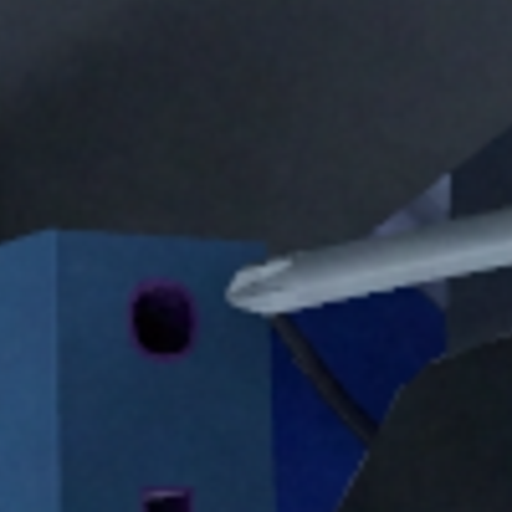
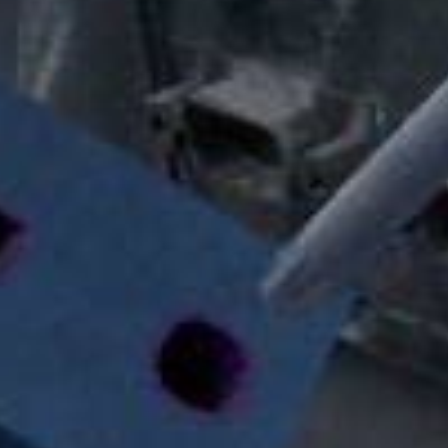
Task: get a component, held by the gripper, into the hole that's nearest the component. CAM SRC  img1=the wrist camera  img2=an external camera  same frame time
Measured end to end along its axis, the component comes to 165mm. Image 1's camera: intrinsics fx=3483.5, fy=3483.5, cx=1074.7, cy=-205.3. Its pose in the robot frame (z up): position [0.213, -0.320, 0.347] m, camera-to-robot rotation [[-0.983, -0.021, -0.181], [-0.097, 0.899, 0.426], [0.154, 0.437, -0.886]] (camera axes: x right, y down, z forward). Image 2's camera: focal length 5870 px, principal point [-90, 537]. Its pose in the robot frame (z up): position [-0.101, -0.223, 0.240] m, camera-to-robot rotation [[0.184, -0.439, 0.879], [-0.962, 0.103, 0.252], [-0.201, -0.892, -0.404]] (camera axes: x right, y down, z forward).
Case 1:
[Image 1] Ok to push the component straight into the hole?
Yes. It's lined up and straight, so push it straight in.
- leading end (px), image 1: [232, 294]
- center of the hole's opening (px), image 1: [163, 320]
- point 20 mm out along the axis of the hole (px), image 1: [308, 281]
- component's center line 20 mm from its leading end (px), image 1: [381, 263]
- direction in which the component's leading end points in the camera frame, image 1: [-0.74, 0.22, 0.64]
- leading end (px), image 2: [274, 307]
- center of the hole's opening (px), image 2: [201, 365]
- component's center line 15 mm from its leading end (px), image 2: [361, 218]
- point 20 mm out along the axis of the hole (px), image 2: [321, 263]
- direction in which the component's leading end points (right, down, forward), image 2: [-0.29, 0.32, 0.90]
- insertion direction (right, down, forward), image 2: [-0.32, 0.28, 0.91]
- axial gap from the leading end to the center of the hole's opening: 10.7 mm
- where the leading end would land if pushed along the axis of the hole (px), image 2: [211, 360]
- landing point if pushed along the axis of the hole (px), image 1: [156, 315]
